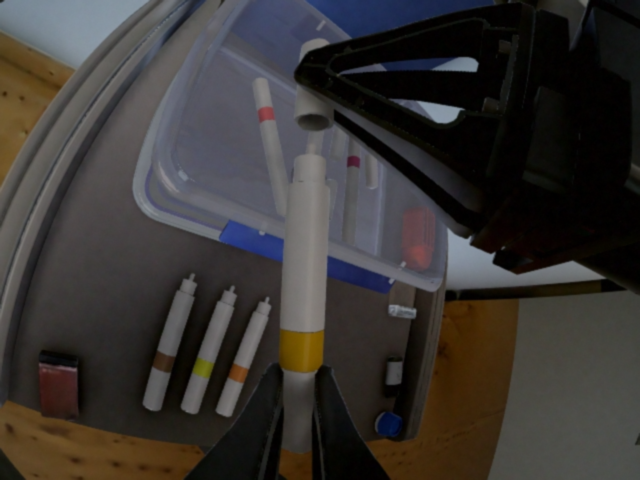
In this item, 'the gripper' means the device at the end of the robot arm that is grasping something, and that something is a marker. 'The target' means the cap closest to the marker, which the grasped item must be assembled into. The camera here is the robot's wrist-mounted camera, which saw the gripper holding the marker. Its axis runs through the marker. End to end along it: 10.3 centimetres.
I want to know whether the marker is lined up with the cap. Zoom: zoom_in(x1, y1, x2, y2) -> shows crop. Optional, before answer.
zoom_in(220, 80, 410, 270)
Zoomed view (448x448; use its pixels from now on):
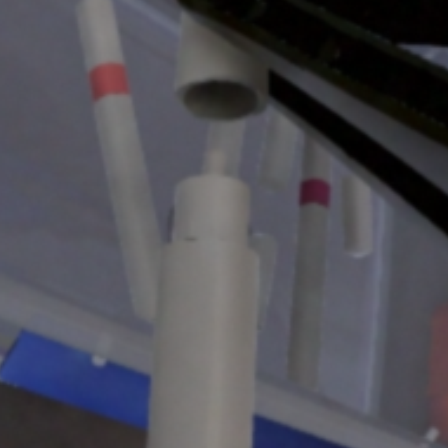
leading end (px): (215, 148)
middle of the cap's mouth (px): (221, 100)
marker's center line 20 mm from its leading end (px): (207, 283)
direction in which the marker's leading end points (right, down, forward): [0.04, -0.99, 0.12]
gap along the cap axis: 8 mm
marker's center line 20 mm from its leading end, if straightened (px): (208, 281)
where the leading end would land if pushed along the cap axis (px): (218, 101)

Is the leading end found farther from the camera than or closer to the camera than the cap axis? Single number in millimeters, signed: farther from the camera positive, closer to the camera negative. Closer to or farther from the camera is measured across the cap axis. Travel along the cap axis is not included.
0

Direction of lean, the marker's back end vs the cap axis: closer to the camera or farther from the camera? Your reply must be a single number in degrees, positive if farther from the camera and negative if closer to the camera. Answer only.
3

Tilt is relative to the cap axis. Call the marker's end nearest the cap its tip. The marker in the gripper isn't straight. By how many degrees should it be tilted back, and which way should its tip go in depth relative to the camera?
3°, tip away from the camera
